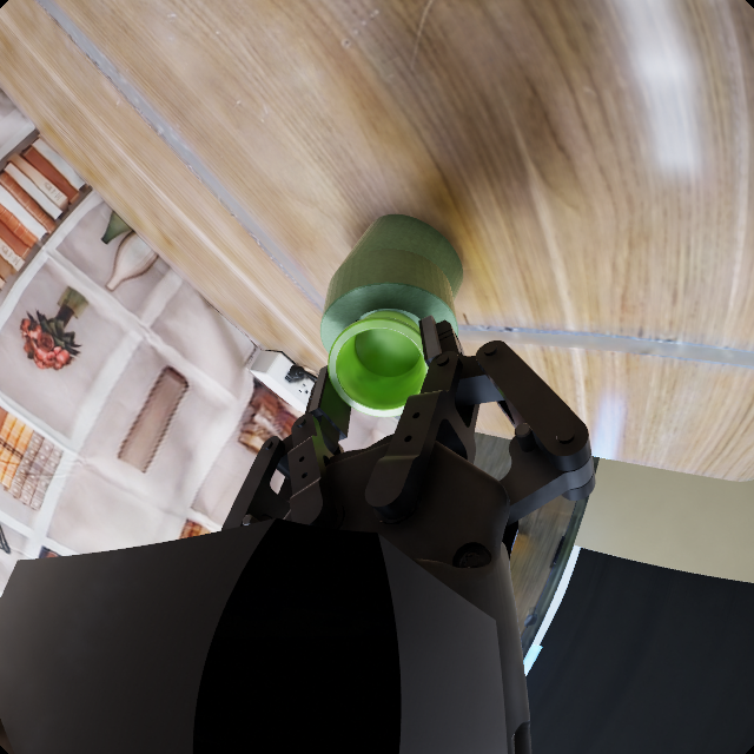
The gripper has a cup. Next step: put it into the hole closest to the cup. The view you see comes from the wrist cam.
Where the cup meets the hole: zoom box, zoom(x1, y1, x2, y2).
zoom(280, 250, 500, 470)
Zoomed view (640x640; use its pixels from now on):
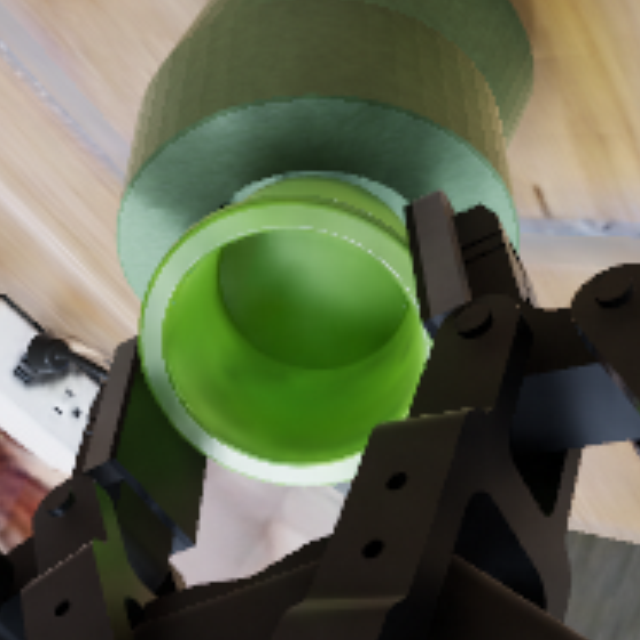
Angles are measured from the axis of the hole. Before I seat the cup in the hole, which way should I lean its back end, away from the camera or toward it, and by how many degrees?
Away from the camera, by 26 degrees.
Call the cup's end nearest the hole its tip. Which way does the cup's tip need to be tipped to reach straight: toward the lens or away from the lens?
Toward the lens, by 26°.
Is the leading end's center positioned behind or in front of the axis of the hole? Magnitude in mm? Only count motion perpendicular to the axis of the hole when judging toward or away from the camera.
in front, 7.7 mm
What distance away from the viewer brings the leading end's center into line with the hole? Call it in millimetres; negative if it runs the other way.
7.7
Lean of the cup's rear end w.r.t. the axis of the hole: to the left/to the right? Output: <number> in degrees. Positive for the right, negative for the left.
-6
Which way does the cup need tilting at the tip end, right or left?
Left
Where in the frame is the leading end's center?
(315, 275)
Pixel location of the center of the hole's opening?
(317, 256)
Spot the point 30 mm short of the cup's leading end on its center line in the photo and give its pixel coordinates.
(296, 340)
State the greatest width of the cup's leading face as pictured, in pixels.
211 px
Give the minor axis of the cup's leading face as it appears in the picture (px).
193 px
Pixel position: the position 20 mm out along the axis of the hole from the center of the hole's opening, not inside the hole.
(316, 331)
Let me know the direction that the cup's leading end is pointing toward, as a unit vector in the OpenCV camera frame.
[0.13, -0.44, 0.89]
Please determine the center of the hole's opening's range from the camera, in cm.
21.7 cm
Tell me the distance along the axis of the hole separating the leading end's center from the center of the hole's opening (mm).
12.4 mm
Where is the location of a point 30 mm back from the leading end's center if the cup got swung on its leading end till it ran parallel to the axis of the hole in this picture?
(313, 402)
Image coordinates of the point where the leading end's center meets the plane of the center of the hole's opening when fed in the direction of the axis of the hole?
(315, 229)
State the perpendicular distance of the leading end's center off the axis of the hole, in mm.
7.7 mm
